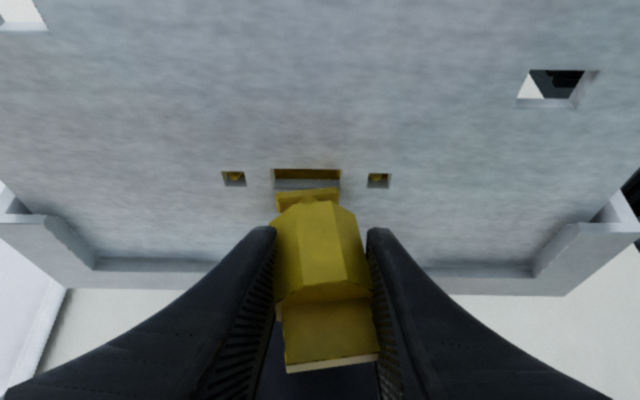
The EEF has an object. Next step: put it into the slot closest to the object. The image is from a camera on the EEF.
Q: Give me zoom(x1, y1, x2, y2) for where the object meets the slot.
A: zoom(140, 140, 400, 400)
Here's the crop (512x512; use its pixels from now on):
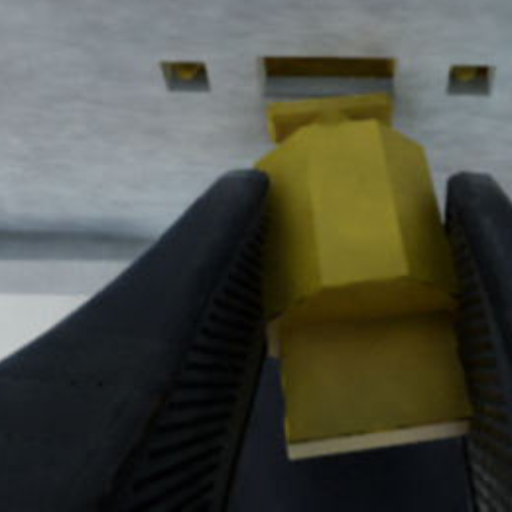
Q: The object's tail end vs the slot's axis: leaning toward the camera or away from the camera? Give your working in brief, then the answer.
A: If it were straight, the object would be seen about 50° from end-on
It's seen about 49° from end-on
Its tail end leans 50 - 49 = 1° toward the camera, so its leading end points away from the camera
=> toward
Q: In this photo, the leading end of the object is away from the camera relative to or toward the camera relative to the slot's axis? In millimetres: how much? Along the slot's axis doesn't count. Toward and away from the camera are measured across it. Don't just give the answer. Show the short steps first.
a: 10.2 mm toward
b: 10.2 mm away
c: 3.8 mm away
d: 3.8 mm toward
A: Leading end at (328, 108), slot at (327, 79)
Gap along the axis ≈ 2.9 mm
Pushed straight in, it lands at (329, 94)
Its miss has a component of 15.5 px away from the camera
Scale that way ≈ 4.04 px/mm
Offset = 15.5 / 4.04 = 3.8 mm
=> c
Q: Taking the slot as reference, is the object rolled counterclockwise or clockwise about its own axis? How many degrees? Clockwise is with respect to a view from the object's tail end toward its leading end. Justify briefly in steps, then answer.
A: Across its leading end, its midline runs from (266, 113) to (388, 102)
Matched to the slot, that would run from (267, 114) to (388, 101)
So it's rolled about 1° clockwise
=> clockwise, 1°
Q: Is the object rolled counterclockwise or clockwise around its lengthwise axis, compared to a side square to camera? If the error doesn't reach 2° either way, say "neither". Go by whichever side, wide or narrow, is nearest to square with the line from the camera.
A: clockwise
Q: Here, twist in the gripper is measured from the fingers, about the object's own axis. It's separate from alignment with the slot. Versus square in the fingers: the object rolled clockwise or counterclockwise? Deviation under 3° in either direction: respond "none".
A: none
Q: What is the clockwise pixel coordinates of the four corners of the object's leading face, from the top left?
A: (265, 99), (390, 87), (387, 116), (268, 127)
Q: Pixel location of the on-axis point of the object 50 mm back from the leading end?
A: (377, 417)
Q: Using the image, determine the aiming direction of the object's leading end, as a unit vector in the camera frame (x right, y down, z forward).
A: [-0.14, -0.75, 0.64]
